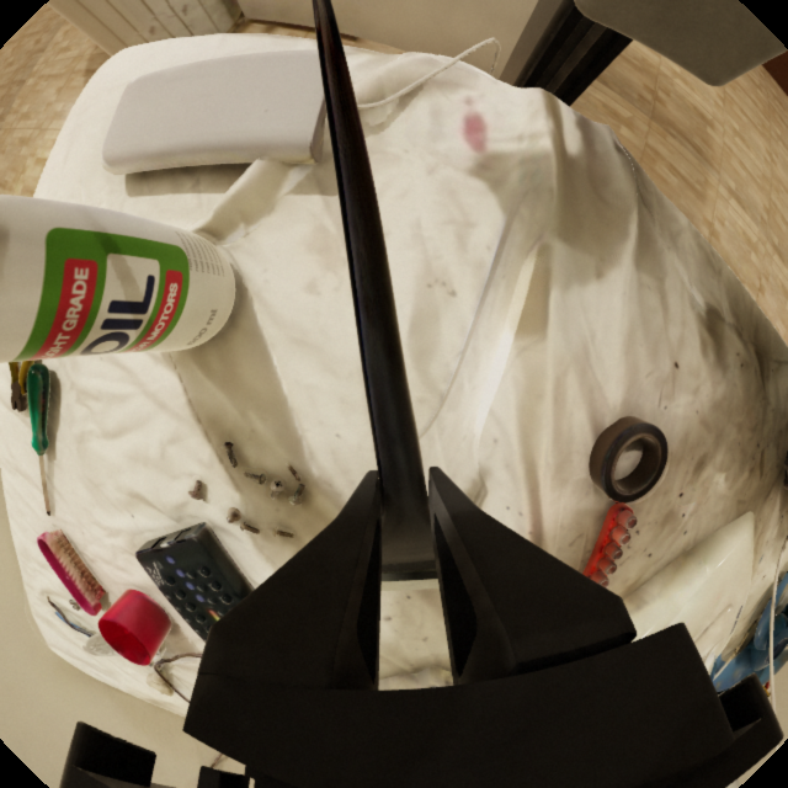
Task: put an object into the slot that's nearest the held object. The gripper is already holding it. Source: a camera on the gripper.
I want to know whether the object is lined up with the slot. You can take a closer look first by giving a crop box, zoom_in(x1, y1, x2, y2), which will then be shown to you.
zoom_in(240, 330, 560, 650)
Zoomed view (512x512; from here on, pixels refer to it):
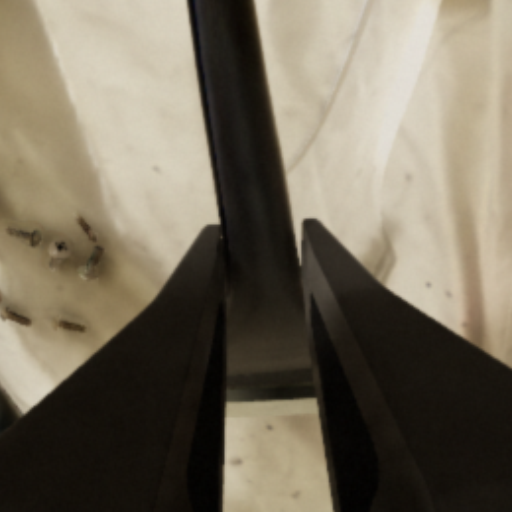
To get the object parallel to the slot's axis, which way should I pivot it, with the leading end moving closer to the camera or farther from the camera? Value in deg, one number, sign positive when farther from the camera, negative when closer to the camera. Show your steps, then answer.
If it were straight, the object would be seen about 16° from end-on
It's seen about 16° from end-on
Its back end leans 16 - 16 = 0°
=> 0
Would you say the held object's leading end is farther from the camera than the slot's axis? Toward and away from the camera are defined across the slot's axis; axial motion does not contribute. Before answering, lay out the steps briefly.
Leading end at (285, 381), slot at (294, 380)
Gap along the axis ≈ 1.5 mm
Pushed straight in, it lands at (285, 383)
Its miss has a component of 3.5 px closer to the camera
Scale that way ≈ 2.77 px/mm
Offset = 3.5 / 2.77 = 1.3 mm
=> no
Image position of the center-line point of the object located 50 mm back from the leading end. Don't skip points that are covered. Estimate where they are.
(275, 330)
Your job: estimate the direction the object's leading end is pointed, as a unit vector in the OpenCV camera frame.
[0.11, 0.68, 0.72]
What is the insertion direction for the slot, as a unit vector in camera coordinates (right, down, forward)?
[0.04, 0.69, 0.72]
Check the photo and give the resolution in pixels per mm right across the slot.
3.0
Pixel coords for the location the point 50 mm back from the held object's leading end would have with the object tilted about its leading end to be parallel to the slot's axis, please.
(289, 329)
